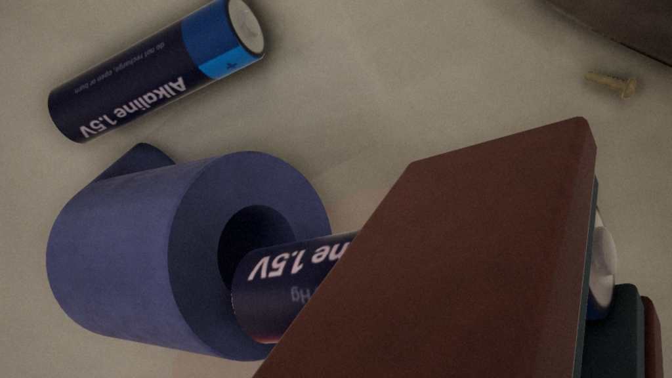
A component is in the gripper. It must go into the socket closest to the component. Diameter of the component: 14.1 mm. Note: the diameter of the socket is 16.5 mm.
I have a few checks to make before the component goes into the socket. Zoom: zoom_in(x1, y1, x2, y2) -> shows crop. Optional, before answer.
zoom_in(110, 88, 400, 378)
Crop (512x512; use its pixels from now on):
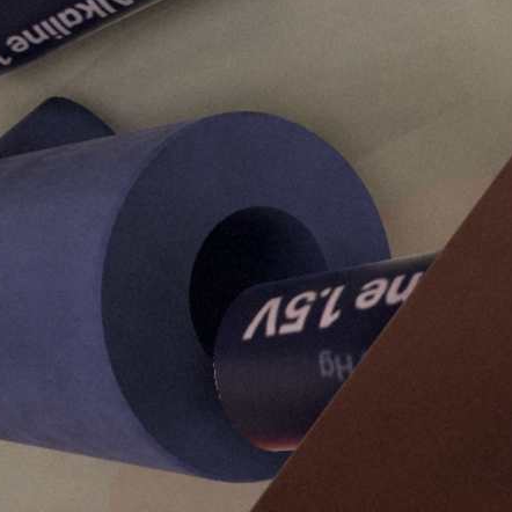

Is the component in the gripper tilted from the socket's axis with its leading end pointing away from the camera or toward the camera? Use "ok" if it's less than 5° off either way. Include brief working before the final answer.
If it were straight, the component would be seen about 38° from end-on
It's seen about 47° from end-on
Its rear end leans 47 - 38 = 9° away from the camera, so its leading end points toward the camera
Answer: toward

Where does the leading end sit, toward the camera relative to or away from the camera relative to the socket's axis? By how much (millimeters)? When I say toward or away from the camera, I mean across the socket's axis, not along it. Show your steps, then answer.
Leading end at [269, 366], socket at [263, 294]
Gap along the axis ≈ 7.9 mm
Pushed straight in, it lands at [215, 363]
Its miss has a component of 44.8 px toward the camera
Scale that way ≈ 8.86 px/mm
Offset = 44.8 / 8.86 = 5.1 mm
Answer: 5.1 mm toward

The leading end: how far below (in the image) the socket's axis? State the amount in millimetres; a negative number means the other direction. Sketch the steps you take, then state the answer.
Leading end at [269, 366], socket at [263, 294]
Gap along the axis ≈ 7.9 mm
Pushed straight in, it lands at [215, 363]
Its miss has a component of 70.3 px down in the image
Scale that way ≈ 10.98 px/mm
Offset = 70.3 / 10.98 = 6.4 mm
Answer: 6.4

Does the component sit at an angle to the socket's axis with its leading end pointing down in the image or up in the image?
down

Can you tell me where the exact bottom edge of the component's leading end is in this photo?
[274, 451]

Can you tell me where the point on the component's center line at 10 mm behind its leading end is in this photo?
[360, 354]

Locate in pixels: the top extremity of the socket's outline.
[267, 206]

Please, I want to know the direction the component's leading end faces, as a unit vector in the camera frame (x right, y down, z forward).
[-0.80, 0.19, 0.57]

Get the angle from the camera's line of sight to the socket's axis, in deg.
37

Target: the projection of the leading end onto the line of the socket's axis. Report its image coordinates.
[317, 293]
